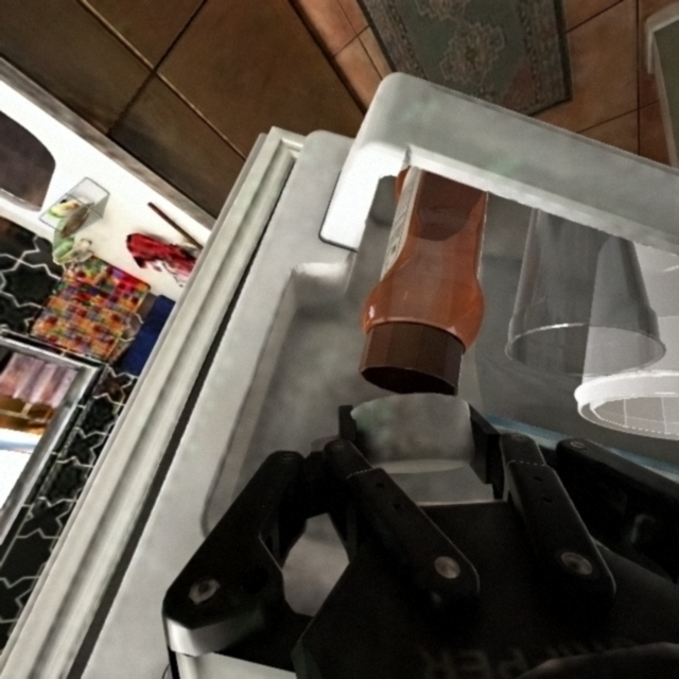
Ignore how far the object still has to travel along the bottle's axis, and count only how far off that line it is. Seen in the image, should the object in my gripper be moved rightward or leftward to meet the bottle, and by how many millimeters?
Leftward, 2.9 mm
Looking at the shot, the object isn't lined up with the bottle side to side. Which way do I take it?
Left
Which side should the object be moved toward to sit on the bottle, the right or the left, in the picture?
left
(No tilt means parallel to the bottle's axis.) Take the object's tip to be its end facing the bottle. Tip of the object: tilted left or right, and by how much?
Left by 16°
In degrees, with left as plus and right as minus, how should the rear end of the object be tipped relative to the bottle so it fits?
+16°
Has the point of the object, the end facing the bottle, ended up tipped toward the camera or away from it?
Away from it
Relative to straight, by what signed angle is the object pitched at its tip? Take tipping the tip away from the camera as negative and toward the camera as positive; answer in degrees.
-6°
